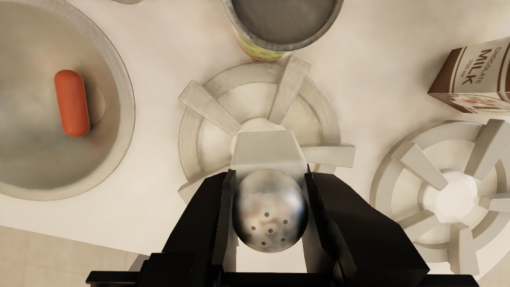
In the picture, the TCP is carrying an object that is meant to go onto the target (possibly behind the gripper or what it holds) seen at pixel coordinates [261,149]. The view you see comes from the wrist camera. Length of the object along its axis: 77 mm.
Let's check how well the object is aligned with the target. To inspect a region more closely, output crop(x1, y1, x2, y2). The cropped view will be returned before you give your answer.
crop(160, 20, 370, 230)
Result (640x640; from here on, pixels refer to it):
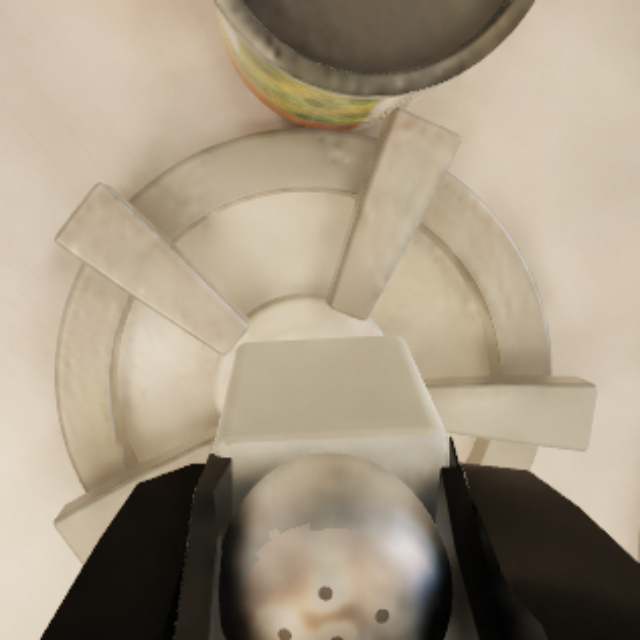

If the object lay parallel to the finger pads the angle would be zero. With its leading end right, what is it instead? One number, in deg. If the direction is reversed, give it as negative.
-1

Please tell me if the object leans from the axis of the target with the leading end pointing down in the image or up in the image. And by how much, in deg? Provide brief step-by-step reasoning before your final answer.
Leading end at [323, 420]
50 mm back along its center line: [333, 527]
If it were straight, that would be at [357, 517]
The difference has a component of 9.7 px down in the image
At about 7.13 px/mm, that's 9.7 / 7.13 = 1.4 mm
Its back end leans asin(1.4 / 50) = 2° that way, so its leading end points up in the image
Answer: up, 2°

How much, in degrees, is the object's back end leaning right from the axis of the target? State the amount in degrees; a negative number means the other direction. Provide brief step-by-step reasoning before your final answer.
Leading end at [323, 420]
50 mm back along its center line: [333, 527]
If it were straight, that would be at [357, 517]
The difference has a component of 24.2 px left
At about 7.56 px/mm, that's 24.2 / 7.56 = 3.2 mm
Its back end leans asin(3.2 / 50) = 4° that way, so its leading end points right
Answer: -4

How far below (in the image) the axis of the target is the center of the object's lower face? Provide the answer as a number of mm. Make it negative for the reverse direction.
-3.3

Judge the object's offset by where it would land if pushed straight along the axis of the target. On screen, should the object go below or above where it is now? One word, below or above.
below

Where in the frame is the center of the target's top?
[308, 393]

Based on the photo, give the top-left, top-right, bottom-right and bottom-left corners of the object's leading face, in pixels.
[234, 342], [405, 333], [408, 494], [246, 501]

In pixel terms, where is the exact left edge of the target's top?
[238, 394]

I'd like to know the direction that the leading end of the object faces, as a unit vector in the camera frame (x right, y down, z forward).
[0.02, -0.22, 0.97]

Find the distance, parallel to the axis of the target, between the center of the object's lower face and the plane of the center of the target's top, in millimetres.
Unclear from nearly end-on: probably 25 to 44 mm. A side view would settle it.

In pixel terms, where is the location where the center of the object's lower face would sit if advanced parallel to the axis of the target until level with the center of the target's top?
[310, 381]
